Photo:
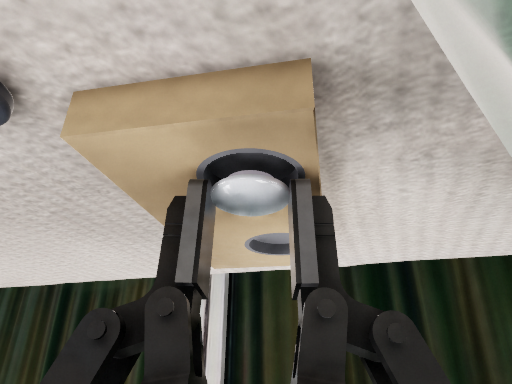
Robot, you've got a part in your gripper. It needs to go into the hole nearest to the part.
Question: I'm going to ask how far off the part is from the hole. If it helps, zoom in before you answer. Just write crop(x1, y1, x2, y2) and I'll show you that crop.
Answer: crop(170, 130, 340, 300)
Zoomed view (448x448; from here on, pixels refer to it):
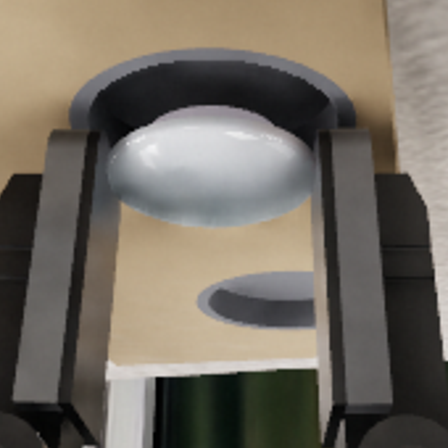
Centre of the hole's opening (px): (212, 127)
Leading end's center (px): (212, 141)
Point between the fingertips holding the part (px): (211, 202)
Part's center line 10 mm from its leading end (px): (211, 205)
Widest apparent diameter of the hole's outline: 249 px
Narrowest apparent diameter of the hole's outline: 121 px
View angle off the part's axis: 60°
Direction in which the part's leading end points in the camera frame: [0.01, -0.88, 0.48]
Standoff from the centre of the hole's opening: 0.5 mm
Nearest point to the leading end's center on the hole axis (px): (212, 130)
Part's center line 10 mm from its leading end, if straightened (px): (211, 206)
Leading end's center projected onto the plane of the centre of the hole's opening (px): (212, 138)
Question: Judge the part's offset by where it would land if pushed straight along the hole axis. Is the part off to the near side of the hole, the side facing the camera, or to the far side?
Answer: far
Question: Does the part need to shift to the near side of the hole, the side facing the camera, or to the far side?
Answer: near
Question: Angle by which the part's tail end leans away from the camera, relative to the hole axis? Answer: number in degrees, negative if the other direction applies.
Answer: -2
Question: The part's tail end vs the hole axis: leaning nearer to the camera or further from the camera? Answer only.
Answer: Nearer
